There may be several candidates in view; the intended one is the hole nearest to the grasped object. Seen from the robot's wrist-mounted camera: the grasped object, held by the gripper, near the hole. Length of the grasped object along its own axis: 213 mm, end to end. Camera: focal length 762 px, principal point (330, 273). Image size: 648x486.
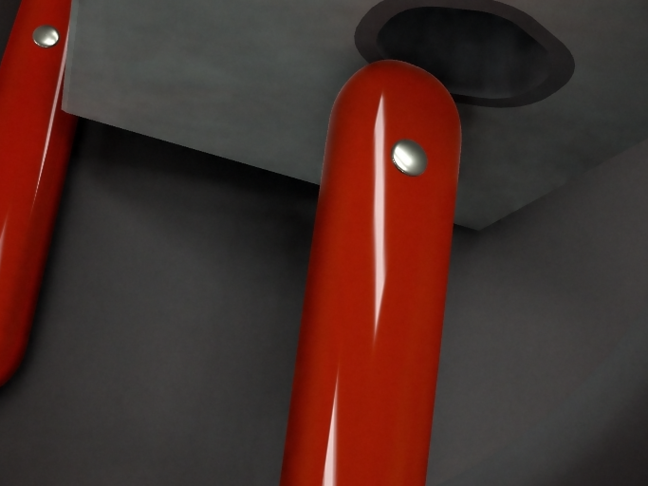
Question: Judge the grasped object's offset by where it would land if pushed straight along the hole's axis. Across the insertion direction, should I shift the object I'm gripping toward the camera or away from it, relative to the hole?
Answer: I should shift it toward the camera.

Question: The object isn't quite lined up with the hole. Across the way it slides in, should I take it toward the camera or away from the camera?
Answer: toward

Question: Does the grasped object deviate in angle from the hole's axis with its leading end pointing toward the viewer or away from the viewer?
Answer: Away

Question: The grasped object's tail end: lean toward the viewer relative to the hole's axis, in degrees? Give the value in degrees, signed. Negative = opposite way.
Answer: 5
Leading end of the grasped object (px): (403, 70)
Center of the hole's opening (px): (464, 56)
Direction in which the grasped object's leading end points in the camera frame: [0.13, -0.91, 0.38]
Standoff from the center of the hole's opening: 0.5 mm
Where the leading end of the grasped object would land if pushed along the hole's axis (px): (403, 66)
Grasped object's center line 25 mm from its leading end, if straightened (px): (382, 242)
